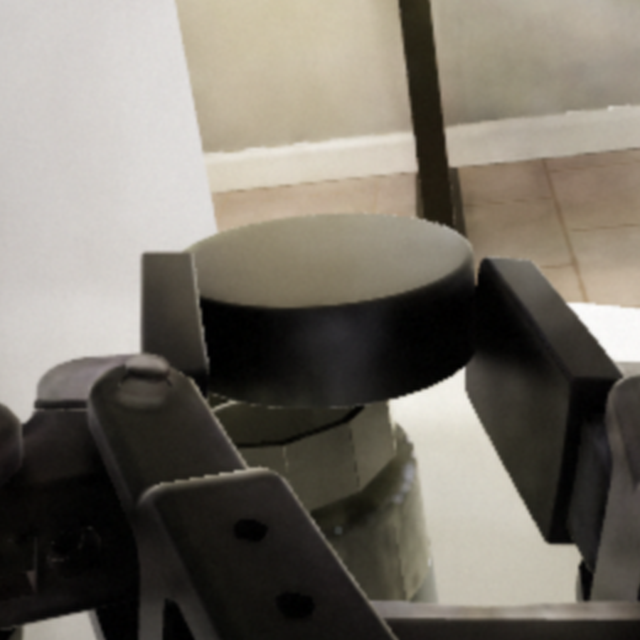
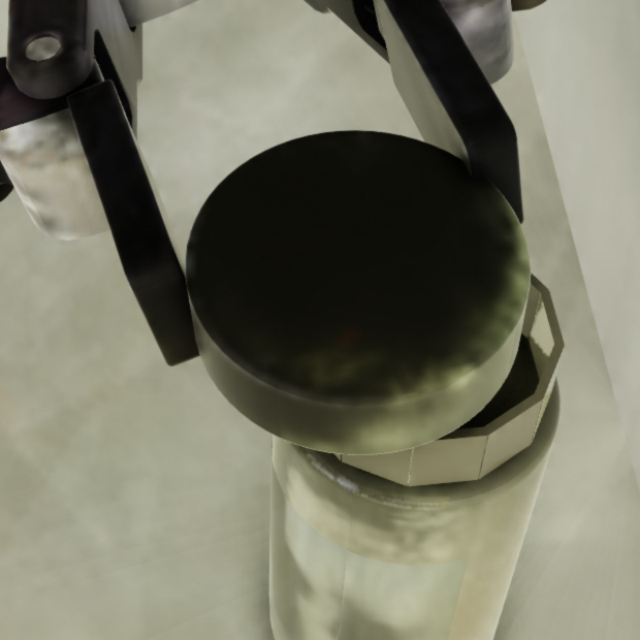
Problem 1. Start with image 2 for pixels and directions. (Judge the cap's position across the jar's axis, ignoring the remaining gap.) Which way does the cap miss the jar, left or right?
left
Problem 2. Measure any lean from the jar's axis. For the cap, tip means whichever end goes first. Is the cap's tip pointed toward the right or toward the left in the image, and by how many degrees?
Toward the right, 2°
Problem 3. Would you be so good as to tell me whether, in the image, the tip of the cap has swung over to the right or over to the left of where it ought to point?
It has swung 2° over to the right.
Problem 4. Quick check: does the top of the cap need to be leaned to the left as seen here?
No.
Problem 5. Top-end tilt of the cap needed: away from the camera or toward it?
The top end needs tilting 5° away from the camera.
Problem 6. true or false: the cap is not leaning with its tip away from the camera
false
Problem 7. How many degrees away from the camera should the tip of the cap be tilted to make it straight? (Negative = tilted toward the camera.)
-5°
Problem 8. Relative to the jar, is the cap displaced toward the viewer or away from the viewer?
Toward the viewer
